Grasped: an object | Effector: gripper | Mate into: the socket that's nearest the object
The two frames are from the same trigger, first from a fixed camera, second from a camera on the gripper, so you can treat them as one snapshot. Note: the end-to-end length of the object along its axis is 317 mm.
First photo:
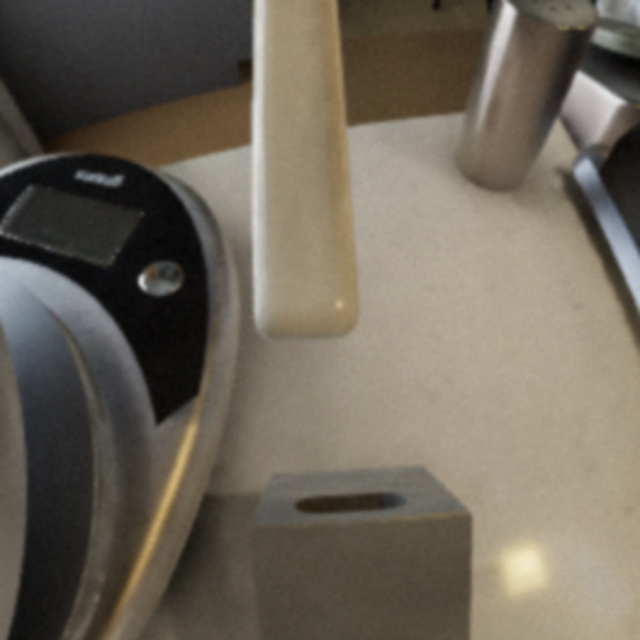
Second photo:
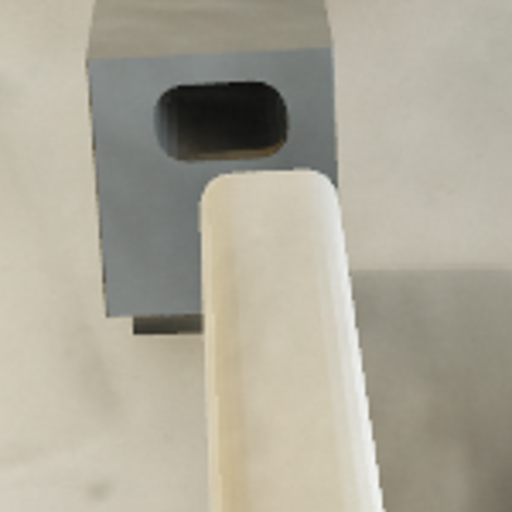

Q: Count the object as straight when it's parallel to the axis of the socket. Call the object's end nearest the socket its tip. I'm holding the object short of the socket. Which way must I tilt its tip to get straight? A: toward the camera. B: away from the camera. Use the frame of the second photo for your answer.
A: B

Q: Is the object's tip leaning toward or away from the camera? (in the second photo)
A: It's leaning toward the camera.
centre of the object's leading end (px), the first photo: (308, 339)
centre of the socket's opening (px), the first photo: (350, 502)
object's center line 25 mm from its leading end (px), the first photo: (300, 183)
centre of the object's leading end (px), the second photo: (267, 192)
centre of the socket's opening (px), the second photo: (221, 122)
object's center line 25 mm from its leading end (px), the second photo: (280, 319)
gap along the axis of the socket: 23.9 mm
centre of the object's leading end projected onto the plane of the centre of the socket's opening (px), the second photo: (261, 119)
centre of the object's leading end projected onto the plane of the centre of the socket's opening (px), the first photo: (317, 504)

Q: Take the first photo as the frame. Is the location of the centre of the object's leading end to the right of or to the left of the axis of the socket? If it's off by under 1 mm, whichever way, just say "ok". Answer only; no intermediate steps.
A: left

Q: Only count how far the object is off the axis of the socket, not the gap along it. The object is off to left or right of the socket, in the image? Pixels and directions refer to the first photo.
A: Left
